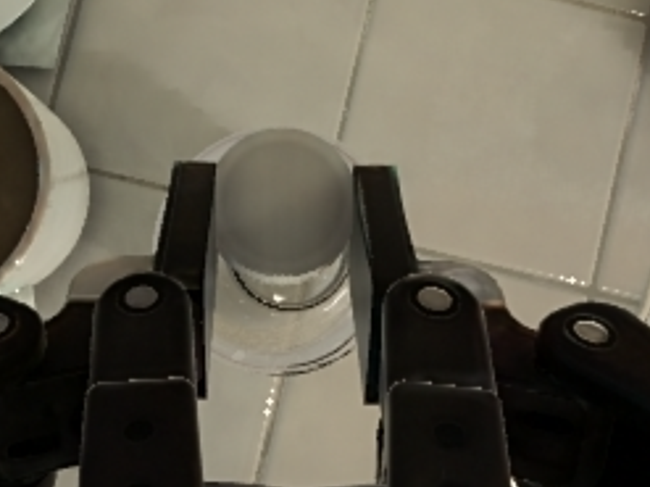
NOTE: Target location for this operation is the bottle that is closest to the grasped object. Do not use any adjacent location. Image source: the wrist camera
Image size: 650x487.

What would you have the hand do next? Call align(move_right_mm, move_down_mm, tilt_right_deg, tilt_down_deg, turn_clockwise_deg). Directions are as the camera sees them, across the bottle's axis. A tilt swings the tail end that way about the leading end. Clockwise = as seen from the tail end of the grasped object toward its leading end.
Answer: align(4.0, 6.3, 1, 6, 0)
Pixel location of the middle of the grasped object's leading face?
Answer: [280, 211]
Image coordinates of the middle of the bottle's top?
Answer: [291, 248]
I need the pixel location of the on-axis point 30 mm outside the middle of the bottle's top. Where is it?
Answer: [303, 247]
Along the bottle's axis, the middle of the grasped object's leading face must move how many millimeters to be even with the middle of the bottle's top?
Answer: Hard to tell from nearly end-on: about 13 to 35 mm. A side view would settle it.
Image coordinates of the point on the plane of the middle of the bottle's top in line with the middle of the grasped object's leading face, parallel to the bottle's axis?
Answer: [272, 217]
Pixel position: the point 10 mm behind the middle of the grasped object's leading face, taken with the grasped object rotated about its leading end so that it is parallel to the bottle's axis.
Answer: [283, 209]
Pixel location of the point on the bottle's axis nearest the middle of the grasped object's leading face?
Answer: [302, 247]
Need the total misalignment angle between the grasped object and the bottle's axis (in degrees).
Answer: 6°
